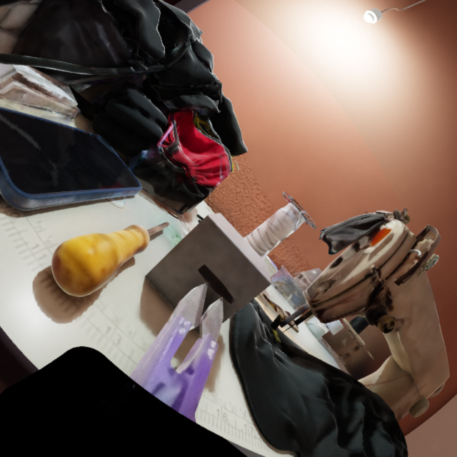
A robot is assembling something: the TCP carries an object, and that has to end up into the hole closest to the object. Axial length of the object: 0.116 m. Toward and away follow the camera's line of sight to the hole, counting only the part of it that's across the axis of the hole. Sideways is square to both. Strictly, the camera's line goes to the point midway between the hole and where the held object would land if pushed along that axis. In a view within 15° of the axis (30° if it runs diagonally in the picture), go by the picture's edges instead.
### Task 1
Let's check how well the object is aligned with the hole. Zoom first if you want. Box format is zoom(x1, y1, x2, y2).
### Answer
zoom(110, 220, 330, 440)
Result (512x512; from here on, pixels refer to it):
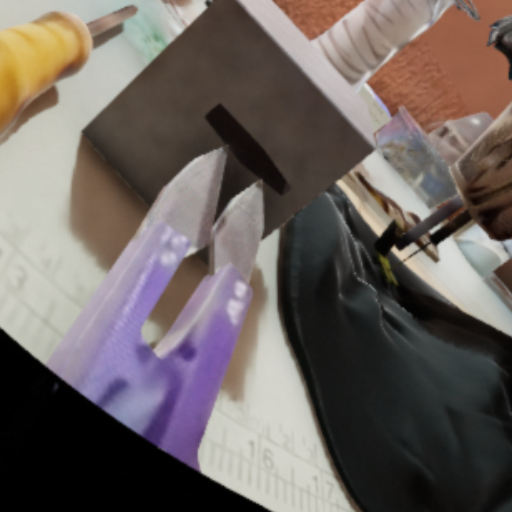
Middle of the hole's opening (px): (248, 152)
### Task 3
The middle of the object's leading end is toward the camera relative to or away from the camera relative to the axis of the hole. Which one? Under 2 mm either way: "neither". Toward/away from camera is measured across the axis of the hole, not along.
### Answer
neither
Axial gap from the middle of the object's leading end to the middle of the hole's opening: 9.0 mm
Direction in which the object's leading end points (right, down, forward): [0.21, -0.30, 0.93]
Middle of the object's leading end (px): (243, 162)
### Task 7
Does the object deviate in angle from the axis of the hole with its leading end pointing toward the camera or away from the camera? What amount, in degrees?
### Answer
Toward, 14 degrees
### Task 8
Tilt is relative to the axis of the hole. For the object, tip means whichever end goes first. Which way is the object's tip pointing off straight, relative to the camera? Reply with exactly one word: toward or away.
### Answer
toward
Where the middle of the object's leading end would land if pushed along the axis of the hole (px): (249, 151)
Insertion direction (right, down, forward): [0.11, -0.08, 0.99]
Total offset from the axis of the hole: 0.3 mm
